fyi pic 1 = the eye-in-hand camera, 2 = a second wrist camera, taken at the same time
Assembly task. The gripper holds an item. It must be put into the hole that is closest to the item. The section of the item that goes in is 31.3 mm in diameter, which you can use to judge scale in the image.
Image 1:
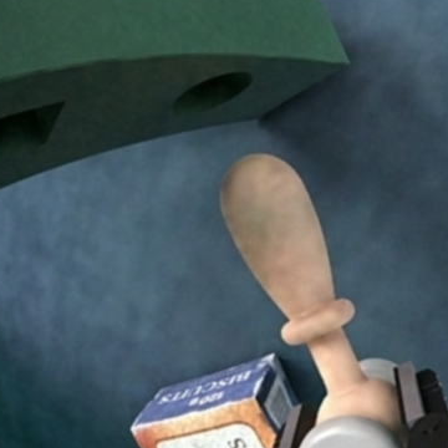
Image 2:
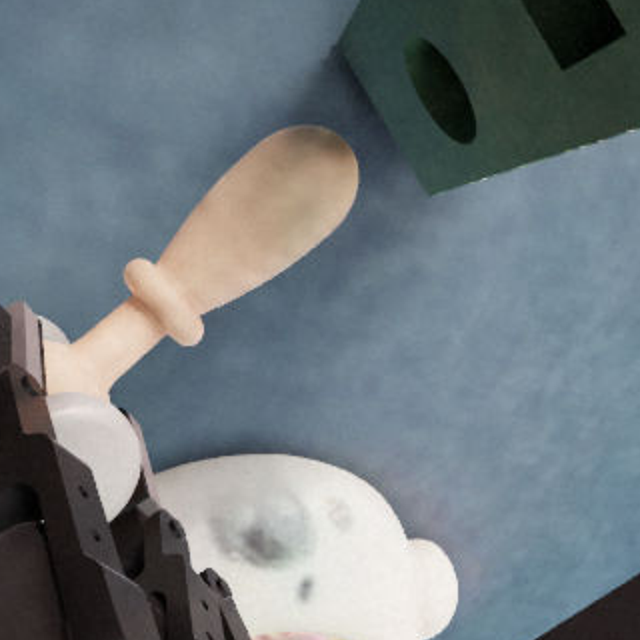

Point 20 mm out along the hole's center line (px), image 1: (230, 140)
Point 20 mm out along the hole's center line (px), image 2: (375, 130)
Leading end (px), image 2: (344, 145)
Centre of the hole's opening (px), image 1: (211, 94)
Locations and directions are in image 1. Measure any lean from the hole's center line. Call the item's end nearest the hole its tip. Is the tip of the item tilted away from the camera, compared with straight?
Yes
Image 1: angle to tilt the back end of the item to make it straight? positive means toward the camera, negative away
-14°
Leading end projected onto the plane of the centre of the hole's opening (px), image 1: (218, 95)
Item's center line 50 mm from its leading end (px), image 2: (209, 262)
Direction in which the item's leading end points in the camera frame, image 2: [0.75, -0.65, 0.13]
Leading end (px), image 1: (245, 159)
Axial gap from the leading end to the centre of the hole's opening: 28.1 mm
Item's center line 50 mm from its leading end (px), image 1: (298, 280)
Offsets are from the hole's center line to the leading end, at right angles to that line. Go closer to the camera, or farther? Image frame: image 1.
Closer.
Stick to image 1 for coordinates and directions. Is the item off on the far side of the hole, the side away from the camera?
Yes
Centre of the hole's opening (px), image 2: (439, 91)
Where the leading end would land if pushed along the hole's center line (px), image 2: (432, 91)
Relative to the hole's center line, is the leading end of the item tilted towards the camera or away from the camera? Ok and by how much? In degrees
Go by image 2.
Away, 10°
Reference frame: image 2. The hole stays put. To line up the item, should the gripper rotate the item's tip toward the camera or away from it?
Rotate the tip 10° toward the camera.
